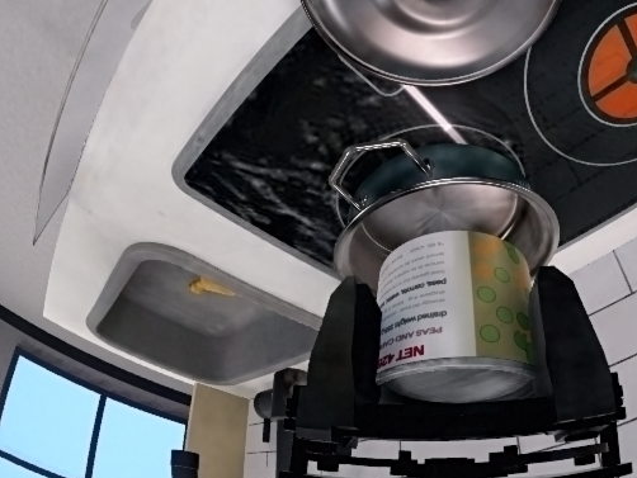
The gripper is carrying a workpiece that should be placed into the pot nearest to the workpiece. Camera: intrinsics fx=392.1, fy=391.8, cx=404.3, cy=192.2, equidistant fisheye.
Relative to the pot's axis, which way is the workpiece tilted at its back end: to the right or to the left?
Left

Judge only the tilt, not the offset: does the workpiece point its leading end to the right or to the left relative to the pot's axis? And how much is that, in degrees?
Right, 5.8°

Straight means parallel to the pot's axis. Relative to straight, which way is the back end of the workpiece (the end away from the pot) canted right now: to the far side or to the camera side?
Camera side

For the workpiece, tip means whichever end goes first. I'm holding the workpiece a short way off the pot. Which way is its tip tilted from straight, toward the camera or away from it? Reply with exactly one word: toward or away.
away

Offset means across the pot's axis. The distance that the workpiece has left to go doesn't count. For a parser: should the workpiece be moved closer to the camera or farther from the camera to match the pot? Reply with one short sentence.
It should be moved closer to the camera.

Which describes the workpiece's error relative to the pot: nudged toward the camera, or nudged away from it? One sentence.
It's nudged away from the camera.
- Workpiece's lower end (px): (454, 281)
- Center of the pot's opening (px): (449, 263)
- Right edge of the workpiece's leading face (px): (528, 273)
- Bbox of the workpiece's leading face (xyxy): [379, 230, 528, 319]
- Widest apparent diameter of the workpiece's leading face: 148 px
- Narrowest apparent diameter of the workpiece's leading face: 89 px
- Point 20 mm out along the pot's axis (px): (455, 303)
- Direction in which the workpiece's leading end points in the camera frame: [0.05, -0.65, 0.76]
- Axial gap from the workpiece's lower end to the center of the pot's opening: 6.6 mm
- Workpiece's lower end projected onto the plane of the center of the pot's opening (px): (452, 269)
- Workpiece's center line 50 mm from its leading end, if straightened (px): (471, 391)
